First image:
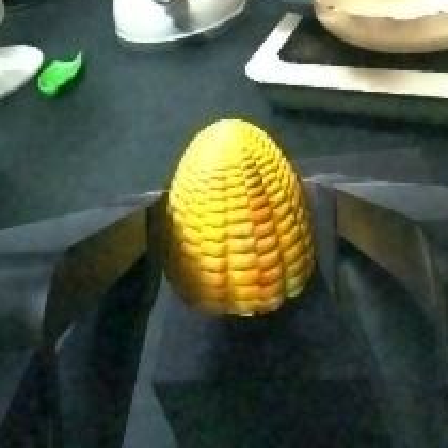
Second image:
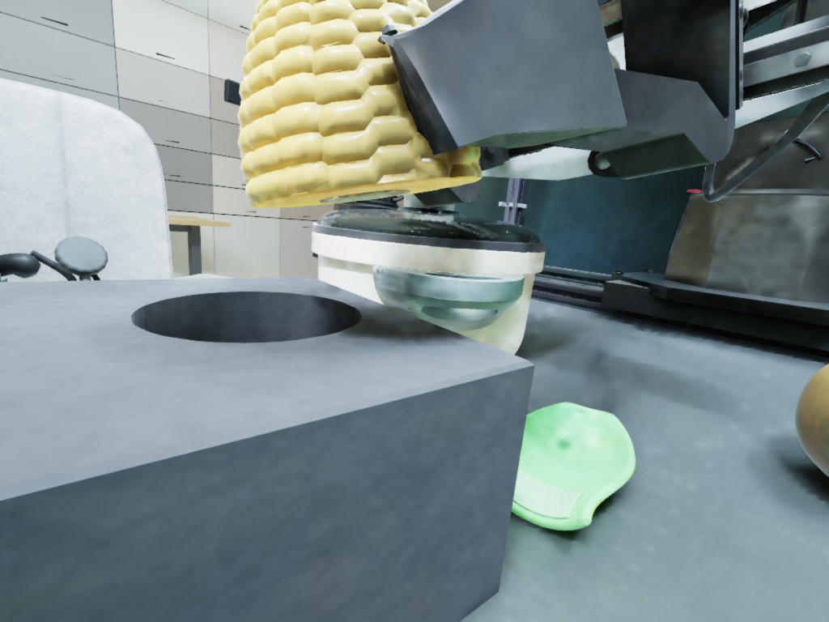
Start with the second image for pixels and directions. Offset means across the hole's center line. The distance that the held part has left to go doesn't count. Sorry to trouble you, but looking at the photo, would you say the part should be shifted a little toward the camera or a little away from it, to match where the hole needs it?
away
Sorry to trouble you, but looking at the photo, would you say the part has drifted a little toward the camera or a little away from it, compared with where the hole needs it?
toward
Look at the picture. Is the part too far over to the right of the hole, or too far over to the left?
right
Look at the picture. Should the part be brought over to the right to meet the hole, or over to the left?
left
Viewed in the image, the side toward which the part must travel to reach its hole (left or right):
Left
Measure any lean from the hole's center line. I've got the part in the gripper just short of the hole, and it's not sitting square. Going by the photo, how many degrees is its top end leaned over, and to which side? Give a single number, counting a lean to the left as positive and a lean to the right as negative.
12°
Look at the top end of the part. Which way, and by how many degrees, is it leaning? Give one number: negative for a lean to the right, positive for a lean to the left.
+12°
